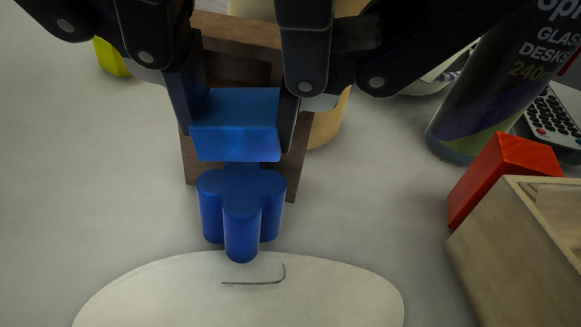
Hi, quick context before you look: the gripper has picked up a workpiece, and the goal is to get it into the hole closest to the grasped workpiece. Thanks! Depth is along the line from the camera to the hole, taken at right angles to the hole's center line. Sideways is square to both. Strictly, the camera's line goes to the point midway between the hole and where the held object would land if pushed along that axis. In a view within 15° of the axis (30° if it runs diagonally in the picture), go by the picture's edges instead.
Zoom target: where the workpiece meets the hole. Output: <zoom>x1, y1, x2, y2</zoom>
<zoom>80, 0, 340, 260</zoom>
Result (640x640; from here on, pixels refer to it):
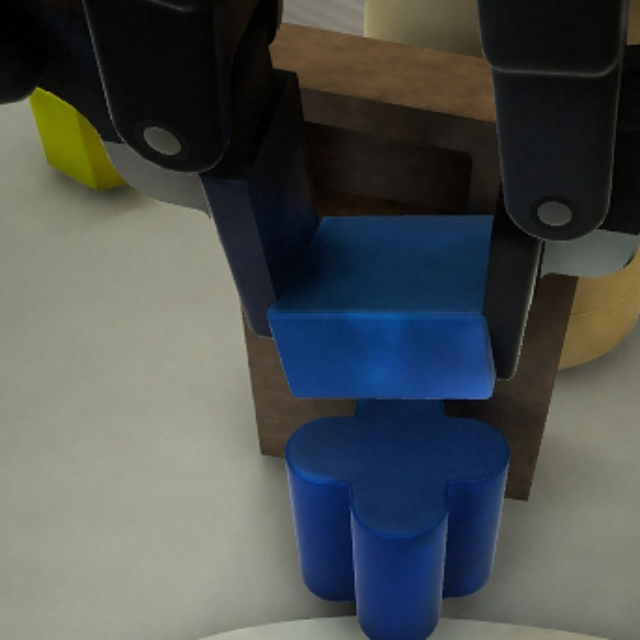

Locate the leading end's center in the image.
(420, 255)

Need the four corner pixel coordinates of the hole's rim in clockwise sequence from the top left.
(263, 113), (473, 151), (463, 253), (273, 219)

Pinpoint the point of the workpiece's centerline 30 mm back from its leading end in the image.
(383, 360)

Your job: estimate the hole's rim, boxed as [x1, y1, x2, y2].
[263, 113, 473, 253]

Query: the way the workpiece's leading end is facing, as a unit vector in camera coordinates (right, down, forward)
[0.09, -0.67, 0.73]

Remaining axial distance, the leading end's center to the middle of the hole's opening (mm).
10 mm

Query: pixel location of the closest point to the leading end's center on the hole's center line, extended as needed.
(354, 213)

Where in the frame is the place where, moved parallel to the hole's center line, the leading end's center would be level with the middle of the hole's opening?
(430, 228)

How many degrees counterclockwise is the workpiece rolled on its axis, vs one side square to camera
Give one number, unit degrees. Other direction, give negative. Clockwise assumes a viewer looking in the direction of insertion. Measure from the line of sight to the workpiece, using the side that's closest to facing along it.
24

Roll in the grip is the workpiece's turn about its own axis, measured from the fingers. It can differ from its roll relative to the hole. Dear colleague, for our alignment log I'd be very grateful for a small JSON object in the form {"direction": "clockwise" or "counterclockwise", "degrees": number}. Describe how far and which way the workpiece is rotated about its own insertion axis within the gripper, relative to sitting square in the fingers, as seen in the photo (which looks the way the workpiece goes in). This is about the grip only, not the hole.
{"direction": "counterclockwise", "degrees": 12}

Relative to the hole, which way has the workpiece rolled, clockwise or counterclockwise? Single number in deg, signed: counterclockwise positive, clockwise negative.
11

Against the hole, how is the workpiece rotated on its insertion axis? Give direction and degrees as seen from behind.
Anticlockwise 11°

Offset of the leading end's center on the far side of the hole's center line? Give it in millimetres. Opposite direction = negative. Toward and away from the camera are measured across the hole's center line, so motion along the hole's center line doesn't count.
2

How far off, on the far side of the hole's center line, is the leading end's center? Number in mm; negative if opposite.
2
